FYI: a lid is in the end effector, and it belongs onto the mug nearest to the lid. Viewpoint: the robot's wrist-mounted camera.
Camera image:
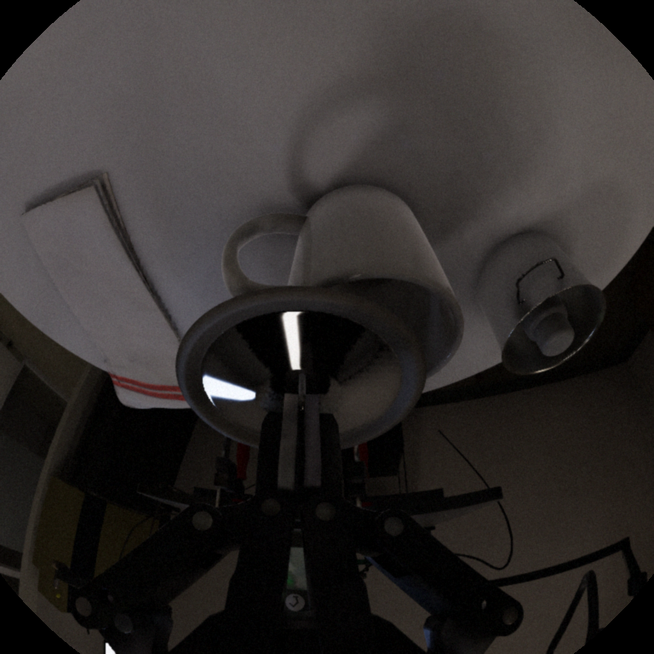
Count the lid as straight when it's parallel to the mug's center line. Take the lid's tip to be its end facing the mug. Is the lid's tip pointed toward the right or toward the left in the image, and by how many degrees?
Toward the left, 5°
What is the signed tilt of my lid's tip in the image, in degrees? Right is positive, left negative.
-5°
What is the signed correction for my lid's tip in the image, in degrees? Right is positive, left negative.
5°
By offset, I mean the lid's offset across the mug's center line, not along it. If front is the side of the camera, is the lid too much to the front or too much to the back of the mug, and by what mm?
Too much to the back, 2.3 mm.
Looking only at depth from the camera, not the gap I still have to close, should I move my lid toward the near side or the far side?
Toward the near side.
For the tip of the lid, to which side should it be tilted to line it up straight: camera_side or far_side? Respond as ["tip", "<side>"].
["tip", "camera_side"]
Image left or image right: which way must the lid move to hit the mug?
Image right
